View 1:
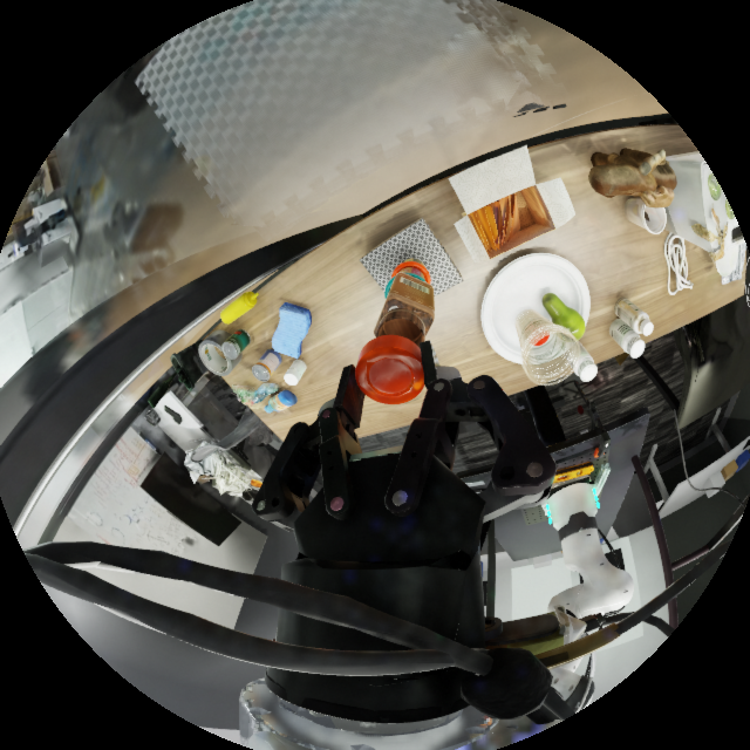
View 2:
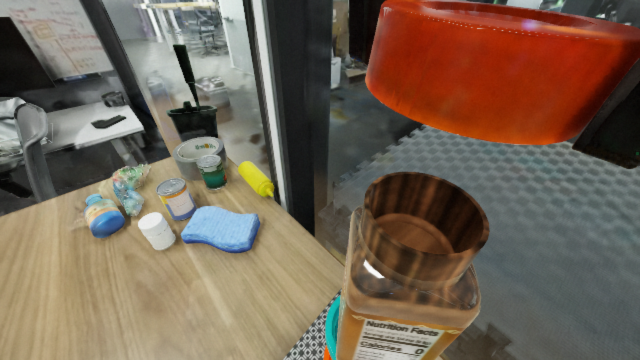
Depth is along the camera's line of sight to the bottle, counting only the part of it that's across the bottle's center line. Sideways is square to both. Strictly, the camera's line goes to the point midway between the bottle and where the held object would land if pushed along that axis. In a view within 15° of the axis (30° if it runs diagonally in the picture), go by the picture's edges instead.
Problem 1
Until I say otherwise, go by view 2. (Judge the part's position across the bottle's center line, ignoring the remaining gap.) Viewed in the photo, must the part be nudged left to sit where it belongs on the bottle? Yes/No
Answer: No

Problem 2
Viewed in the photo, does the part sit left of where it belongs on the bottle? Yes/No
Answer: Yes

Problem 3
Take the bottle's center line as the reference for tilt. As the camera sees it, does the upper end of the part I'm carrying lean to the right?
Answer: Yes

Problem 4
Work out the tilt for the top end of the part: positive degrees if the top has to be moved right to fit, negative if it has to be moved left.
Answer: -4.1°

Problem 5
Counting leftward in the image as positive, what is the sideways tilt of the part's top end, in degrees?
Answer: -4.1°

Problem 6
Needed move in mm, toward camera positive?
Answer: 1.6 mm

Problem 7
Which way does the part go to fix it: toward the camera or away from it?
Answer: Toward the camera, 1.6 mm.
